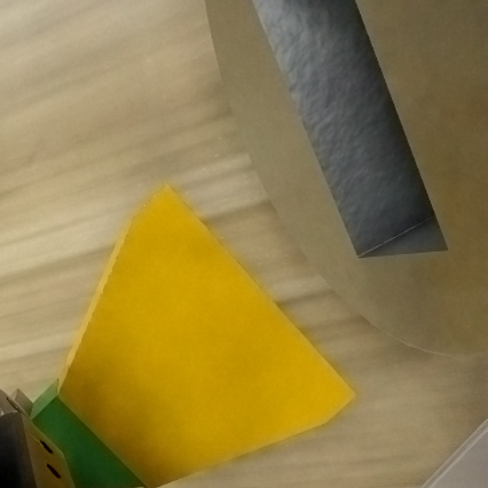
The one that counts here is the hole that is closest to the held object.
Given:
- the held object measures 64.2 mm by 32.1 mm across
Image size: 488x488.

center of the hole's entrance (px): (335, 98)
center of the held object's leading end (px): (243, 294)
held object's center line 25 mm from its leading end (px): (168, 365)
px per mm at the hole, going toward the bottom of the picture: 5.4
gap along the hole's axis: 24.6 mm
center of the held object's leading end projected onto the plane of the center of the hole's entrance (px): (338, 243)
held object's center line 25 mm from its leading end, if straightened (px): (152, 343)
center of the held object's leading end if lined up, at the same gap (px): (216, 167)
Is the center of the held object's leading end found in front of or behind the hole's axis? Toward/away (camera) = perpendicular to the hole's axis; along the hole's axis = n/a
behind
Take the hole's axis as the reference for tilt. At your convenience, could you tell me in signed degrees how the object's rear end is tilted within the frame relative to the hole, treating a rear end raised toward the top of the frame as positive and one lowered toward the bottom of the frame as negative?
-16°
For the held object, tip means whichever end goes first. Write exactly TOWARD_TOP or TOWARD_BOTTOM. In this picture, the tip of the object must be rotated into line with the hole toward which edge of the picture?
TOWARD_BOTTOM
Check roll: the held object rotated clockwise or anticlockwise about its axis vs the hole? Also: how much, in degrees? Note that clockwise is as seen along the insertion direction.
anticlockwise, 1°
